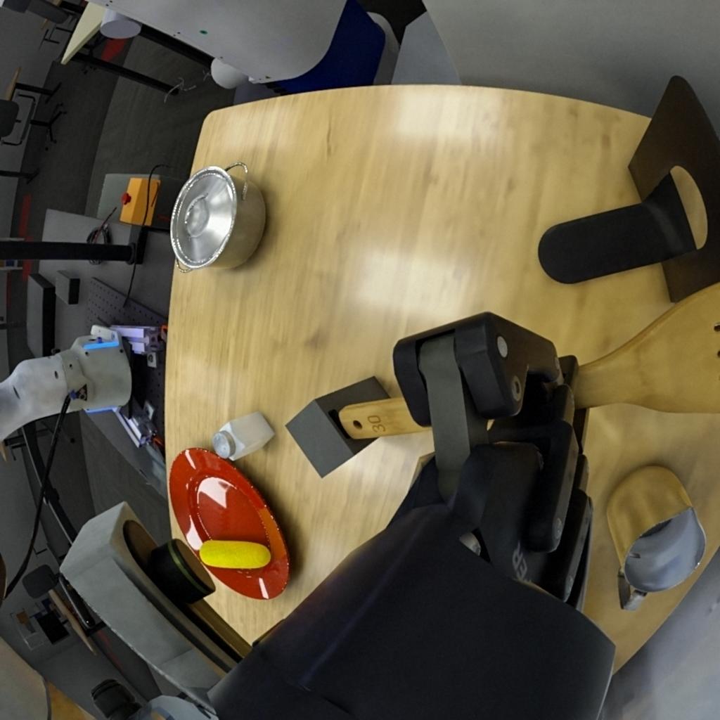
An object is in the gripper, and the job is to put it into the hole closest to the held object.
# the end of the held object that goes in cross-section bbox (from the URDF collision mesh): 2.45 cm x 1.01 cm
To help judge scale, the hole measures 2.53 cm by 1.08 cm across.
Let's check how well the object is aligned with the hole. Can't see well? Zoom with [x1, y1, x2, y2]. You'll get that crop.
[320, 320, 460, 460]
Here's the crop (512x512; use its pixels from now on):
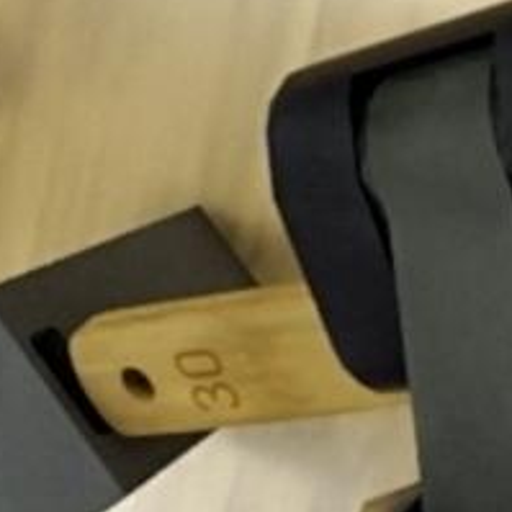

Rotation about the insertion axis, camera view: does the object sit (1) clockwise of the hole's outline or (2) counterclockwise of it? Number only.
2

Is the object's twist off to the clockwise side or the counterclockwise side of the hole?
counterclockwise

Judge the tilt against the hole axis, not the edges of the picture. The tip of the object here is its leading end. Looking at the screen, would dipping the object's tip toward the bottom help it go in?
Yes

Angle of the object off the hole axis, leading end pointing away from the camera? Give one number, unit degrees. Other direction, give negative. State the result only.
+19

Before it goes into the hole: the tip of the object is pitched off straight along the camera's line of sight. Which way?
Away from the lens

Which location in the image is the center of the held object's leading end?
(94, 378)

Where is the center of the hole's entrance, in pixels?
(76, 380)

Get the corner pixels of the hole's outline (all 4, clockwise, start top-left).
(25, 336), (53, 323), (125, 423), (99, 439)

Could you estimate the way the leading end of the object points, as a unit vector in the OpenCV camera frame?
[-0.69, 0.21, 0.69]

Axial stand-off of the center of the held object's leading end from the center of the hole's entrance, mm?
4 mm

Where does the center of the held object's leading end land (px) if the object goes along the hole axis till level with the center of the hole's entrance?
(81, 387)

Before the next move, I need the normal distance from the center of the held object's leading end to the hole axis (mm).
2
